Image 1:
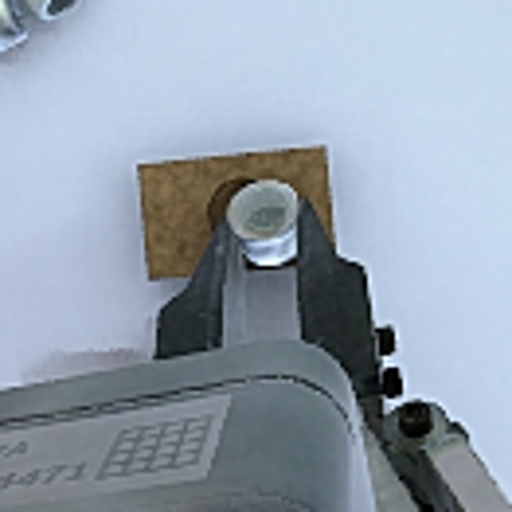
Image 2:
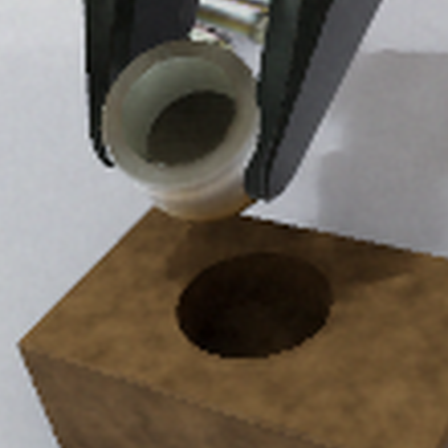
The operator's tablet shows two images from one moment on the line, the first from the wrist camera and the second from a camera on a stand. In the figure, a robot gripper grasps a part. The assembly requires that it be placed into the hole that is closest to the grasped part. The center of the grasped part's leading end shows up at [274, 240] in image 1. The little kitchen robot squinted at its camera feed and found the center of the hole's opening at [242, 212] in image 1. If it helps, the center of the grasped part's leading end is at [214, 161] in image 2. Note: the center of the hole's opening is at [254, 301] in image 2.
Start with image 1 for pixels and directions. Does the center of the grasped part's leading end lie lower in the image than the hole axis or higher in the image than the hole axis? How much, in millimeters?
lower, 6.4 mm

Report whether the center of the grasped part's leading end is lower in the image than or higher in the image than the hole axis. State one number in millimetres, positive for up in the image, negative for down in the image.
-6.4

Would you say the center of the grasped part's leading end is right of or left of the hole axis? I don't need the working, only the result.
right

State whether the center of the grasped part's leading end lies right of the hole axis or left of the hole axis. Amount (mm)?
right, 7.4 mm
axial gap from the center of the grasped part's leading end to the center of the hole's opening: 11.1 mm
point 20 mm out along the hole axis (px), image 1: [237, 208]

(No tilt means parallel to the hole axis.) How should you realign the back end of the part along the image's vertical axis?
Tilt it down

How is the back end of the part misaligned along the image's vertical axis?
Tilted up
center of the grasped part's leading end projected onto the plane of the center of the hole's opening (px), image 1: [275, 241]
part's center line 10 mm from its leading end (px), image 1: [264, 213]
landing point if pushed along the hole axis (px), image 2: [229, 247]

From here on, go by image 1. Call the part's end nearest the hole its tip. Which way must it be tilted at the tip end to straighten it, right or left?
left

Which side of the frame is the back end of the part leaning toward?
Left
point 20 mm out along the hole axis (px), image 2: [226, 130]

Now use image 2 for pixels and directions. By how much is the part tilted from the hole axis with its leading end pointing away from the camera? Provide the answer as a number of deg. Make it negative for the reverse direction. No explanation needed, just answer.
32

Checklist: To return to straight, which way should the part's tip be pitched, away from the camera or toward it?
The tip should be pitched 32° toward the camera.
